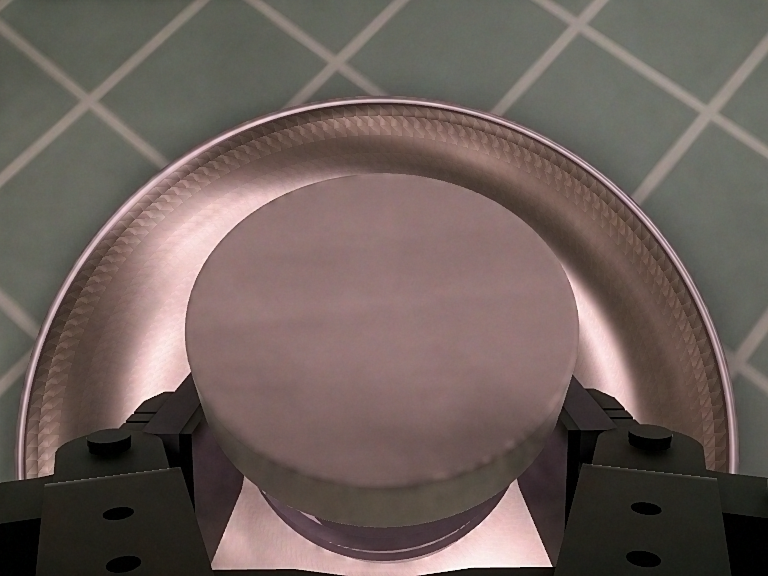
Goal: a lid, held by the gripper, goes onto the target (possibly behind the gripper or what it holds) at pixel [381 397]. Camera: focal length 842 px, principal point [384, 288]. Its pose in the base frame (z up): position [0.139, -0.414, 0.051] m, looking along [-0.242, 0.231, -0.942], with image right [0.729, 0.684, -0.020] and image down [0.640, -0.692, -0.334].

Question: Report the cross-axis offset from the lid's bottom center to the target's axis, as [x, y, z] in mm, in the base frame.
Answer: [2.6, -3.4, 0.0]
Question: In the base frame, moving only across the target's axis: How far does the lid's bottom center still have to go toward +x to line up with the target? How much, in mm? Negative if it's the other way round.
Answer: 2.6
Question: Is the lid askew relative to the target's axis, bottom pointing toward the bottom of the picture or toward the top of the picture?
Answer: down
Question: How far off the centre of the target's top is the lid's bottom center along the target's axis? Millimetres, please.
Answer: Can't tell exactly when looking along the axis: probably 7 to 21 mm. A side view would settle it.
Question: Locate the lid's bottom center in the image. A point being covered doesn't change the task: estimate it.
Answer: [382, 354]
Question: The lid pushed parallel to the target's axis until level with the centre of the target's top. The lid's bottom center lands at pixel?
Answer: [383, 370]
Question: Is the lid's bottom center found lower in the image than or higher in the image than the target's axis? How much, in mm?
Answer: higher, 4.3 mm
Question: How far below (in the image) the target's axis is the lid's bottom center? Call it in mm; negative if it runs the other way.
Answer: -4.3
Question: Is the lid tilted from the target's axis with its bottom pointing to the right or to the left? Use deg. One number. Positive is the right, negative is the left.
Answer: -1.1
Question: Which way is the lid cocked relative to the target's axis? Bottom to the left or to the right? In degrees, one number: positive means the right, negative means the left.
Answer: -1.1
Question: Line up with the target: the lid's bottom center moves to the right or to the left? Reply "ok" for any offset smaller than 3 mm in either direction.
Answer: ok
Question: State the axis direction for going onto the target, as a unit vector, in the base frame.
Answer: [0.00, 0.00, -1.00]
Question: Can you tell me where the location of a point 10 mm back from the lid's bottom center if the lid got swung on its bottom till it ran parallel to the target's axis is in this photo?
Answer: [380, 335]
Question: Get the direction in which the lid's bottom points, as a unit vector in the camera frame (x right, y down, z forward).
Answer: [0.00, 0.64, 0.77]
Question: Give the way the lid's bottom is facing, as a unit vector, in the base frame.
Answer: [0.22, -0.26, -0.94]
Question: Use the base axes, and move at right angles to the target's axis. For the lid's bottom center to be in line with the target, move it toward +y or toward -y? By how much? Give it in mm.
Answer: -y, 3.4 mm
